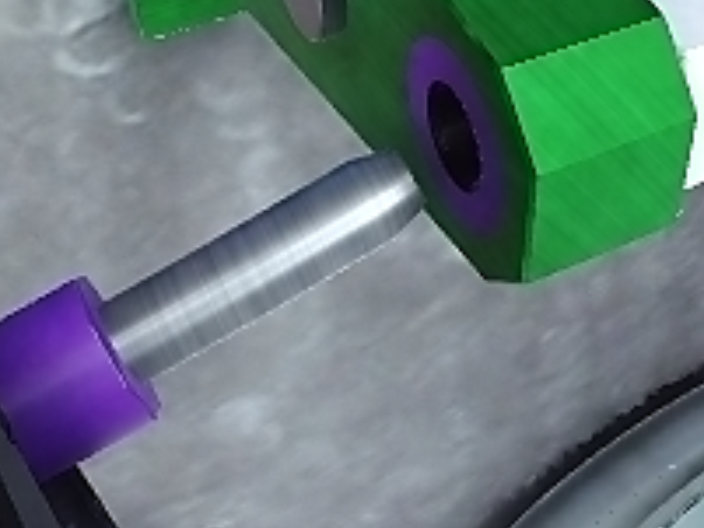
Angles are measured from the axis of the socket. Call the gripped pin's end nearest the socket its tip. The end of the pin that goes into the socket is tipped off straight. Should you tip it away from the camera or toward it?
away
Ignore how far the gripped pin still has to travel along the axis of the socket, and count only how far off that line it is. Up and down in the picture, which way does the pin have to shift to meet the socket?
Up
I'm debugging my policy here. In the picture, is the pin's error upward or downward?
Downward
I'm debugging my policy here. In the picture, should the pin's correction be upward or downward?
Upward
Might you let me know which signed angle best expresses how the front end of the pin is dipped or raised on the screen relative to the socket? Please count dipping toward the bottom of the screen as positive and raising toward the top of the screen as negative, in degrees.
-12°
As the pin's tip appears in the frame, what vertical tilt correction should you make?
Tip tilted down
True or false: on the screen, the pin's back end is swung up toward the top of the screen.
False
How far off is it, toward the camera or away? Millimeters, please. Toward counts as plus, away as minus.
-2.7 mm
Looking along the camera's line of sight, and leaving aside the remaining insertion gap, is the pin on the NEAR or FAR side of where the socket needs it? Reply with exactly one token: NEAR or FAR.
FAR
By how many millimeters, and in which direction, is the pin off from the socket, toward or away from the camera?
2.7 mm away from the camera
